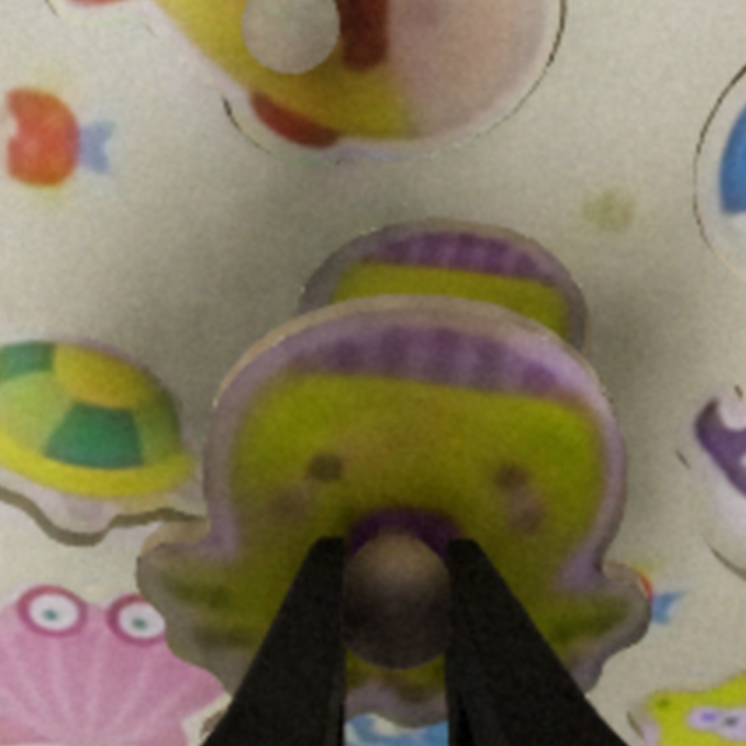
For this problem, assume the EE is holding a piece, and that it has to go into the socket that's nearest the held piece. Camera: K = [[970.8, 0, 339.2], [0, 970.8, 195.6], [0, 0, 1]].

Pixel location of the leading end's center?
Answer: x=400, y=531
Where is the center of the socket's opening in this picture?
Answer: x=433, y=388
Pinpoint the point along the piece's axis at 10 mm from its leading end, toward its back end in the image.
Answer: x=404, y=594
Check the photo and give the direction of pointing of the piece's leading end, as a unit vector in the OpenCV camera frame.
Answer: [0.02, -0.33, 0.94]
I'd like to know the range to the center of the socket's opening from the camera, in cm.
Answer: 16.5 cm
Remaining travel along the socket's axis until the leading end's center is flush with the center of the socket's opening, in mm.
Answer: 47.4 mm
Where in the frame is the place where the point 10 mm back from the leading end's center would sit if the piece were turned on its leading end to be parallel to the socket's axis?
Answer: x=406, y=599
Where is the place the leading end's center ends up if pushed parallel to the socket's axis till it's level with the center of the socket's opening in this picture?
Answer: x=382, y=319
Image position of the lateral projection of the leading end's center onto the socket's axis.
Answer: x=469, y=617
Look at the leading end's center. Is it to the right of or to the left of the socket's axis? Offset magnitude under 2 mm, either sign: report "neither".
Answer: left
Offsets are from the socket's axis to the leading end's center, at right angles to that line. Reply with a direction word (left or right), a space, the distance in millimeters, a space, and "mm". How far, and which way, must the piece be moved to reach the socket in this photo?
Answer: right 6.9 mm
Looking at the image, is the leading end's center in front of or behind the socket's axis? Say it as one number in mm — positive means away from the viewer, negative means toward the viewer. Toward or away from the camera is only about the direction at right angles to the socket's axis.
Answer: -14.5
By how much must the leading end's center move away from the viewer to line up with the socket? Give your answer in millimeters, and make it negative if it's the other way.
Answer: 14.5
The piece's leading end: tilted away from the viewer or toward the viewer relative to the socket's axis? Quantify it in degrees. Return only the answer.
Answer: 4 degrees away
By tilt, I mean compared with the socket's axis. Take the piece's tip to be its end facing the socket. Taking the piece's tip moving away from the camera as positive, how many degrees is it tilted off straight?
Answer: 4°
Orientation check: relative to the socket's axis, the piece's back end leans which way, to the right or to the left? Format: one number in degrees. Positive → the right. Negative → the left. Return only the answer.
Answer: -1
